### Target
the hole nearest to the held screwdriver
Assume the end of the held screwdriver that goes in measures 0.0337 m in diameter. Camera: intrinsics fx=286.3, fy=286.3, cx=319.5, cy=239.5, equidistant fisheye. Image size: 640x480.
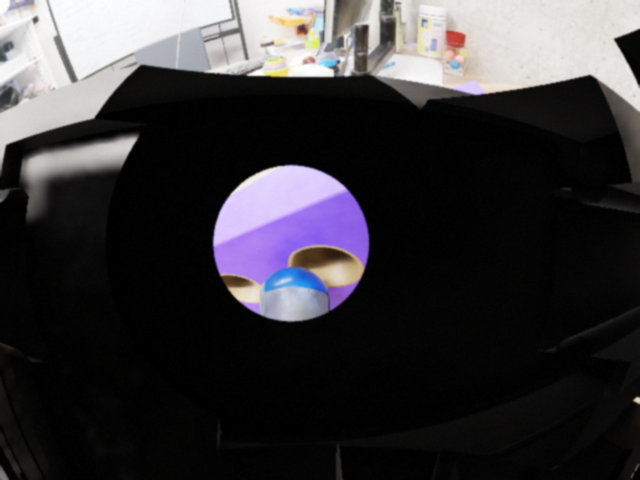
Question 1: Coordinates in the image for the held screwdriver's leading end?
(293, 272)

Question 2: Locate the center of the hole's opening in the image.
(325, 268)

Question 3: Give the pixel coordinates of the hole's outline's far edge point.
(321, 285)

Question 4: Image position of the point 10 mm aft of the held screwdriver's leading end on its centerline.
(294, 290)

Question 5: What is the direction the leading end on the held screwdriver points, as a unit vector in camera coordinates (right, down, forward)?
[-0.05, -0.82, 0.57]

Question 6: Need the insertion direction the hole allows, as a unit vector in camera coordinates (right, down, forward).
[0.13, -0.78, 0.61]

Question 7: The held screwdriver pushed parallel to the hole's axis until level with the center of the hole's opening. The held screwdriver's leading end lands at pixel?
(294, 267)

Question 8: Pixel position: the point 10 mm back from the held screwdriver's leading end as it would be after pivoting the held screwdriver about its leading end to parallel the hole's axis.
(290, 290)

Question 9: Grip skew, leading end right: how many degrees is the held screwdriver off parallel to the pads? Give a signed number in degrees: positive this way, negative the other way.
1

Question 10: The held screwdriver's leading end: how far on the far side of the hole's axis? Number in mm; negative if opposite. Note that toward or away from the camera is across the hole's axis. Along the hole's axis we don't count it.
4.4

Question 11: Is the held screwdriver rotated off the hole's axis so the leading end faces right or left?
left

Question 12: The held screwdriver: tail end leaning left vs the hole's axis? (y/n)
no

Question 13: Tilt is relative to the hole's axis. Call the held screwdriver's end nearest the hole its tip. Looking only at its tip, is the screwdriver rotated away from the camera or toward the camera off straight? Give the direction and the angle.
Toward the camera, 2°

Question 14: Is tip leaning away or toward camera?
toward

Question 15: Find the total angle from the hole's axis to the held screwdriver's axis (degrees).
11
